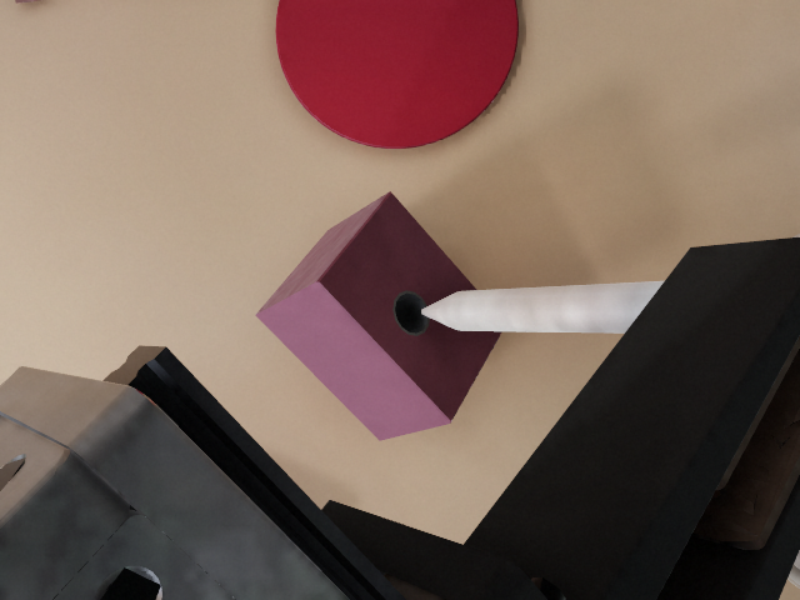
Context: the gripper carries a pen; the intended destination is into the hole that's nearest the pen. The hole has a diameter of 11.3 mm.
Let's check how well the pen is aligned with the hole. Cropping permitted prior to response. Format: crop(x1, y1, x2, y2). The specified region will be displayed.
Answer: crop(350, 200, 520, 370)
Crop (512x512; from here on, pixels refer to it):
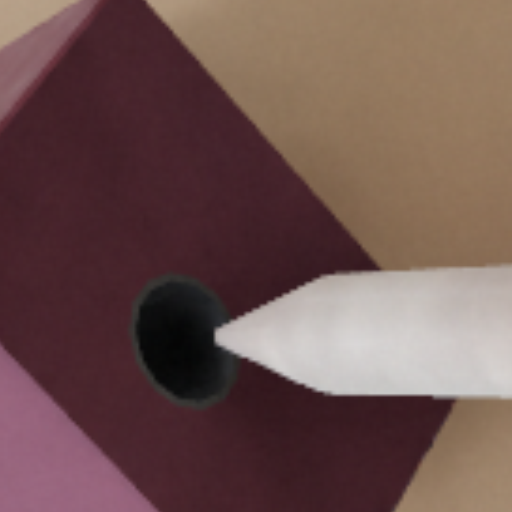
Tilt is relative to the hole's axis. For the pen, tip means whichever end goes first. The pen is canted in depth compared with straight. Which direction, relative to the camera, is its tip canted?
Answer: Away from the camera
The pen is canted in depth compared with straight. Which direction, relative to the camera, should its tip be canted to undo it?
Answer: Toward the camera
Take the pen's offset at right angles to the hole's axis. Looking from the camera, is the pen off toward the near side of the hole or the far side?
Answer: Far side
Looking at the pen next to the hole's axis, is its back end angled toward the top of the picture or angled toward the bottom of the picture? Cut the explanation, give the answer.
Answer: Down
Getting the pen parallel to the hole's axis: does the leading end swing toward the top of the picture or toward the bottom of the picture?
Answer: Down
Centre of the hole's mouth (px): [186, 340]
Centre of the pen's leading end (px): [217, 336]
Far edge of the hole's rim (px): [228, 323]
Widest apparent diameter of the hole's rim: 124 px
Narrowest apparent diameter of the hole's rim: 91 px
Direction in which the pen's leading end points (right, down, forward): [-0.56, 0.02, 0.83]
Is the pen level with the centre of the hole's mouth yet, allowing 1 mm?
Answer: Yes
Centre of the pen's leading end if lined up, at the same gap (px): [191, 338]
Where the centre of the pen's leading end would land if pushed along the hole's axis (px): [212, 339]
